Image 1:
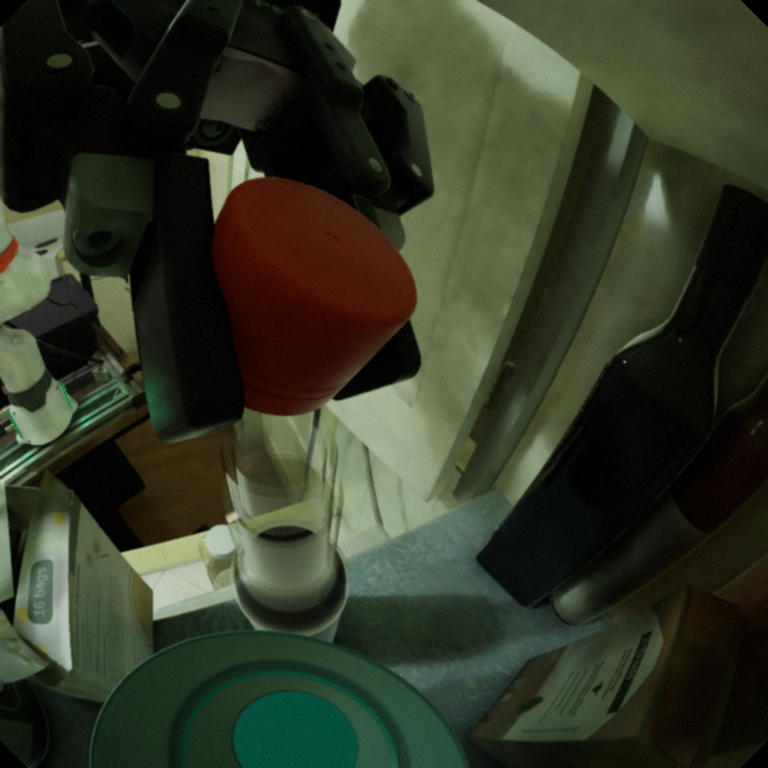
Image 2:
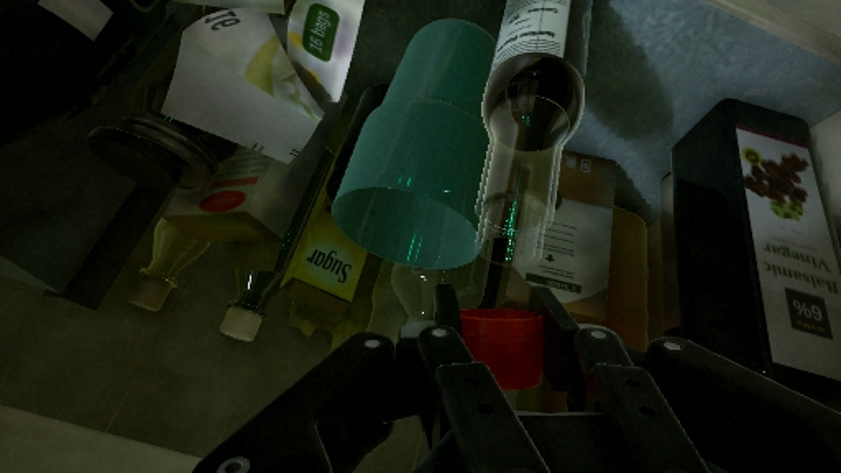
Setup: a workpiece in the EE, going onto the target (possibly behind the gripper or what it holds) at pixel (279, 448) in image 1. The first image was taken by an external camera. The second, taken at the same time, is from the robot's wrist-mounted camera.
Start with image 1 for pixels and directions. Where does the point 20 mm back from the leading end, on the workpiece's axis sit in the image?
[323, 250]

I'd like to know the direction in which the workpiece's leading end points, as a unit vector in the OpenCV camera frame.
[-0.59, 0.53, 0.61]

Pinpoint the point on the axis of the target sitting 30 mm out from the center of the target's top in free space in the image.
[277, 326]

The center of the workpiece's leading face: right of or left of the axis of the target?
Left

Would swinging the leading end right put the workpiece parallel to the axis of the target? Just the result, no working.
Yes

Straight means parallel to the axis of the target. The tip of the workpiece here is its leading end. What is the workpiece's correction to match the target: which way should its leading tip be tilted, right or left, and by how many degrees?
Right, 23.3 degrees

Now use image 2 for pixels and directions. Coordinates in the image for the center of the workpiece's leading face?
[496, 313]

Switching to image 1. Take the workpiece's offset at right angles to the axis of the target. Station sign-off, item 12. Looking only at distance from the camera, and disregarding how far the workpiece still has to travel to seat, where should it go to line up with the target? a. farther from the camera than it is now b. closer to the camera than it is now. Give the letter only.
b

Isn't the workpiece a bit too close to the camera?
No

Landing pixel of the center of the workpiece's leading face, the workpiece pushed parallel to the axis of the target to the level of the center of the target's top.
[270, 440]

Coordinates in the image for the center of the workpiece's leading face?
[266, 336]

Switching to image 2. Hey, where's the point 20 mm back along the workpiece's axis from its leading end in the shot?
[496, 370]

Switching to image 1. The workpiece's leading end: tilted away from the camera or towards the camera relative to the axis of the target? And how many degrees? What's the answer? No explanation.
Away, 16.7°

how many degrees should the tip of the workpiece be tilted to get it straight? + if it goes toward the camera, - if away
+16.7°

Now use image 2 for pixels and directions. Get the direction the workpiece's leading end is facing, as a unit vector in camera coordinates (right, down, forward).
[0.02, -1.00, 0.05]

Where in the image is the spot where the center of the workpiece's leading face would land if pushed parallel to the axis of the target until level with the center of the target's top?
[507, 248]

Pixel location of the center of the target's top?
[507, 251]
